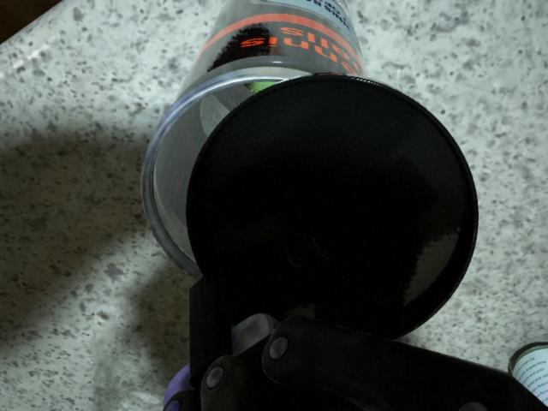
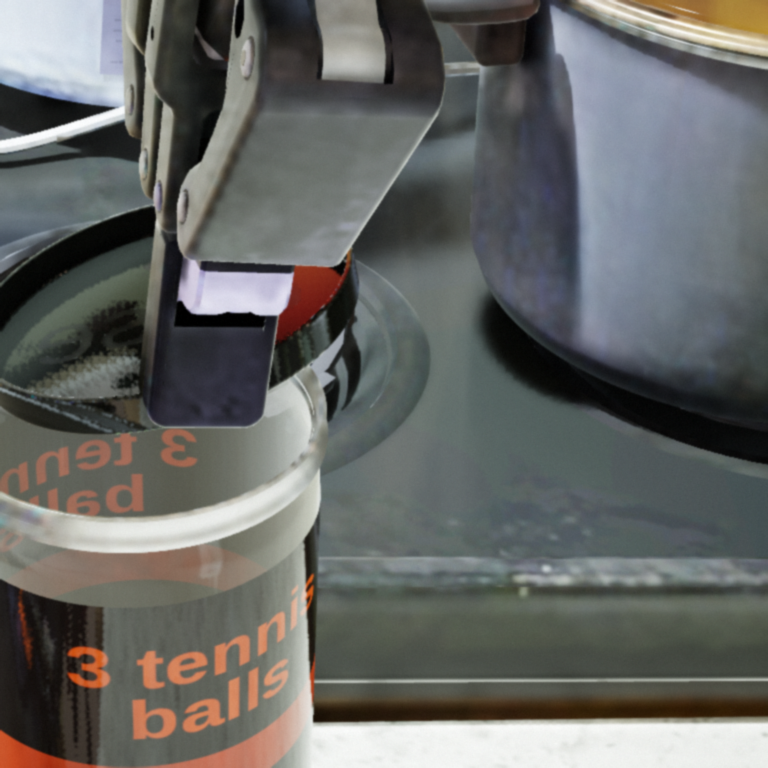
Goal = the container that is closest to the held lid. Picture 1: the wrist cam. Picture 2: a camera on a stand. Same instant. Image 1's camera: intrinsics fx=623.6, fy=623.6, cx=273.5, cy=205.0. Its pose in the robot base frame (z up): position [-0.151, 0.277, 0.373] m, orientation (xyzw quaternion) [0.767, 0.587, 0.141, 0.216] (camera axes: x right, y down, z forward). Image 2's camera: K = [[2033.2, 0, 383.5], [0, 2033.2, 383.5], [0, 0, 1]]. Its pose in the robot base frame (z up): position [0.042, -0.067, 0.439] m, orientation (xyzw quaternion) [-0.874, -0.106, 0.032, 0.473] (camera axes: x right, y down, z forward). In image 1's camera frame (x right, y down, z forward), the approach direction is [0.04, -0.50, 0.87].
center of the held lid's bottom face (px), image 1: (329, 213)
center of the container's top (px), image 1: (269, 202)
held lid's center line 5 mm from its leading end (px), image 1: (327, 219)
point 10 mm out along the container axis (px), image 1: (267, 220)
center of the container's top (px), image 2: (132, 404)
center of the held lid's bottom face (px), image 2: (171, 323)
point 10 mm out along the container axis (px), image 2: (131, 361)
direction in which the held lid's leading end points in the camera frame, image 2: [0.20, 0.82, 0.53]
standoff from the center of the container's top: 9 mm
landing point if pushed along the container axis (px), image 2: (172, 361)
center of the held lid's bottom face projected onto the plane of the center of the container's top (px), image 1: (327, 197)
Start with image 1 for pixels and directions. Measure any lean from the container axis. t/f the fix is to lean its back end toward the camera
false
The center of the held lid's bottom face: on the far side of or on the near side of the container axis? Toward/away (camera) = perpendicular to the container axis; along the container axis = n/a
near side
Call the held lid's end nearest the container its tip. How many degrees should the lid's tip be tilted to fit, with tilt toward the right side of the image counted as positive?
-6.0°
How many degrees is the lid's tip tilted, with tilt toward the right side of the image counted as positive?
6.0°
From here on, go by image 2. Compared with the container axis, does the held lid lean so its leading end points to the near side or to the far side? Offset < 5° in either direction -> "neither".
neither
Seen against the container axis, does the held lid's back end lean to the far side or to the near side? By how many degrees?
far side, 2.0°
